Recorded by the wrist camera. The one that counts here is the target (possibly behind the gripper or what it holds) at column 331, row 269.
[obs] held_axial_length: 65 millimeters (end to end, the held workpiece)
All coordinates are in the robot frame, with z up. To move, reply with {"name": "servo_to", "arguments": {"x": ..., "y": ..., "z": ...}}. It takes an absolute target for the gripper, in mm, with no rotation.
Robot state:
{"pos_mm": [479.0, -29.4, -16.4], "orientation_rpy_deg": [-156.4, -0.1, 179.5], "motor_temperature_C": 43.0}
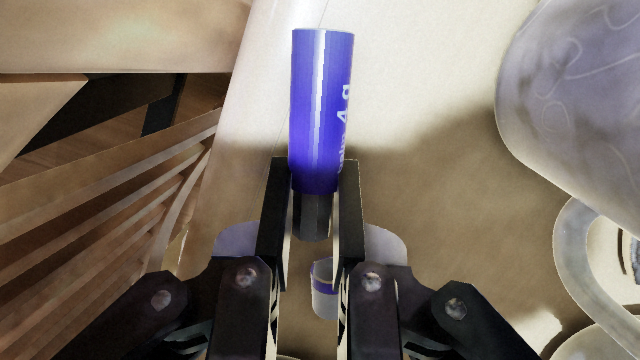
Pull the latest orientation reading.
[-156.4, -0.1, 179.5]
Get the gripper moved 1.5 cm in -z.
{"name": "servo_to", "arguments": {"x": 479.0, "y": -29.4, "z": -31.4}}
